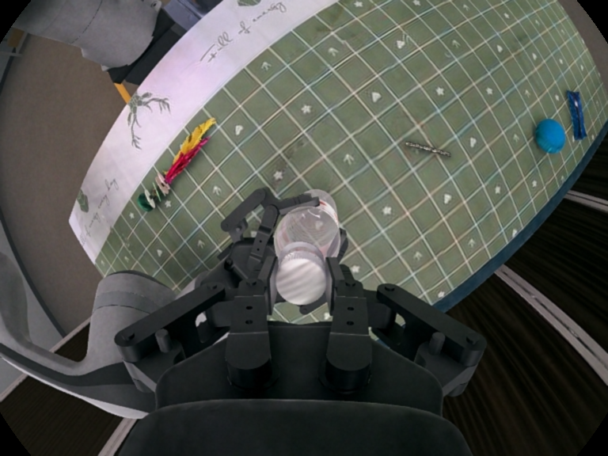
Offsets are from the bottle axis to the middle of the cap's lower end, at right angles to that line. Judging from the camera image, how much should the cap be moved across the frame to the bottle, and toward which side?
1.9 mm toward the left
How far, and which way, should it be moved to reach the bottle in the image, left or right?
1.9 mm left
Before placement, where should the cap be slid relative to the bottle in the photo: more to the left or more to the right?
It should be slid more to the left.
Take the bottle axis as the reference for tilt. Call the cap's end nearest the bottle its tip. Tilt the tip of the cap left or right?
Right
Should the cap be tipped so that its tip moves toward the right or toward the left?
Its tip should move toward the right.
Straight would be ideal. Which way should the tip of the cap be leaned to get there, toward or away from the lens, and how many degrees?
Toward the lens, 5.9°
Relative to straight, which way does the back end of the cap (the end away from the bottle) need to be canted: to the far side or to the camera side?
Far side
